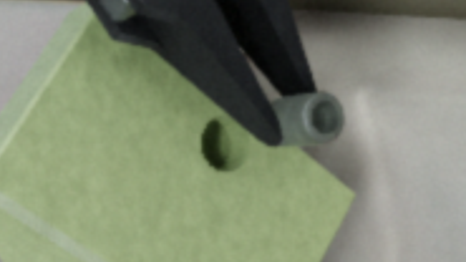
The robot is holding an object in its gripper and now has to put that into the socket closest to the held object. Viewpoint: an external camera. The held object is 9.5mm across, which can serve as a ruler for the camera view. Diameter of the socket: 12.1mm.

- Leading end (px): (280, 122)
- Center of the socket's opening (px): (226, 143)
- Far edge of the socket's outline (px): (250, 140)
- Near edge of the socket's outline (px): (201, 146)
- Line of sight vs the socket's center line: 29°
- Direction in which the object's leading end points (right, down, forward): [-0.47, -0.01, 0.88]
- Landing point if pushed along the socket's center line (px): (233, 128)

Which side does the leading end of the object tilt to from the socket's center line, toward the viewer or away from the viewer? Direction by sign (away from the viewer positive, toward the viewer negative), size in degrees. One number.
-1

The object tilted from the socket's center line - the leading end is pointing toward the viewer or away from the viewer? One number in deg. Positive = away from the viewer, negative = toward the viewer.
-1

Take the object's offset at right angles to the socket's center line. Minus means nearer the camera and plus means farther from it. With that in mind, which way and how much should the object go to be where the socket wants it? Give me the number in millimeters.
-2.2 mm
